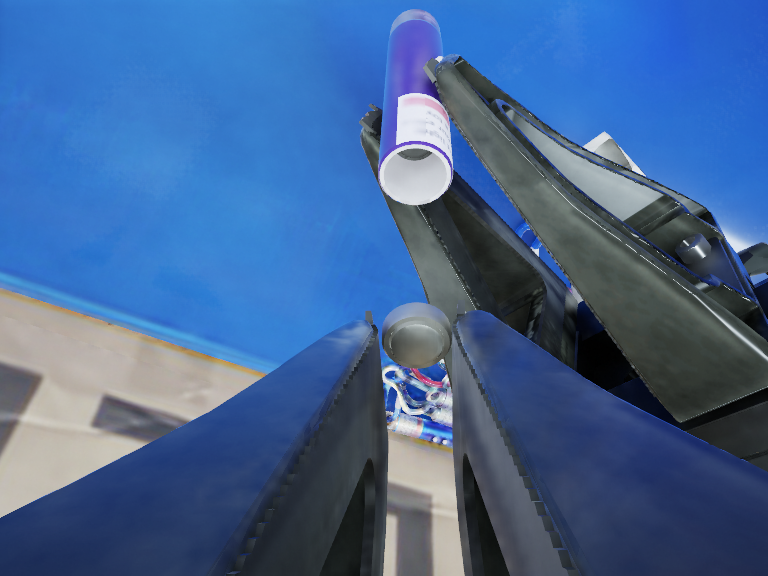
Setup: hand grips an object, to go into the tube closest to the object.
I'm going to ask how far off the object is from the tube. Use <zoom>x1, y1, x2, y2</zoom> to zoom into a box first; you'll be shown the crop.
<zoom>210, 70, 590, 450</zoom>
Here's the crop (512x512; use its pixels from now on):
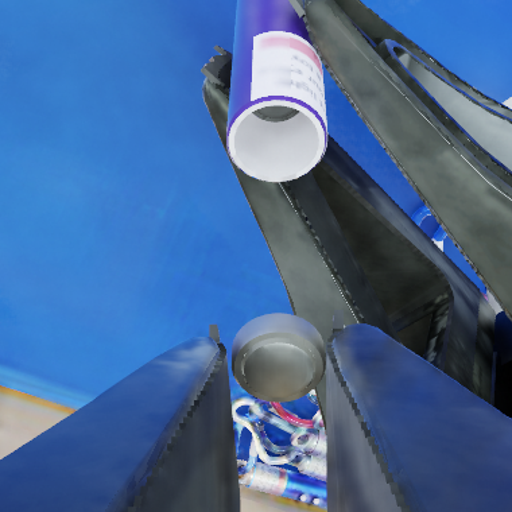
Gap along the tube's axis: 35.2 mm
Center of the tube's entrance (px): x=276, y=142
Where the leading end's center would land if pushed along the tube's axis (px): x=273, y=144
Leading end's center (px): x=277, y=348
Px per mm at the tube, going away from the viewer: 6.7
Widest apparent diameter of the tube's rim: 85 px
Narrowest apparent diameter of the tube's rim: 72 px
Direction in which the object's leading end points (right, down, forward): [0.03, -0.54, 0.84]
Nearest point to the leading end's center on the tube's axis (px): x=281, y=346

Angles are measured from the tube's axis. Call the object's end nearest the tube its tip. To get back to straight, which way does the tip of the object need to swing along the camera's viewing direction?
Toward the camera

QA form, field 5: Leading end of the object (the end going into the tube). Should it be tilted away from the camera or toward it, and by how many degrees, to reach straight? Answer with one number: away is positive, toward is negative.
-11°
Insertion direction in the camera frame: [0.02, -0.69, 0.72]

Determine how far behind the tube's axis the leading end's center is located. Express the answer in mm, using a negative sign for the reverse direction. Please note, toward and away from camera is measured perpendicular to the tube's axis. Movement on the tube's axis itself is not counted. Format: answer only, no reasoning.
0.3
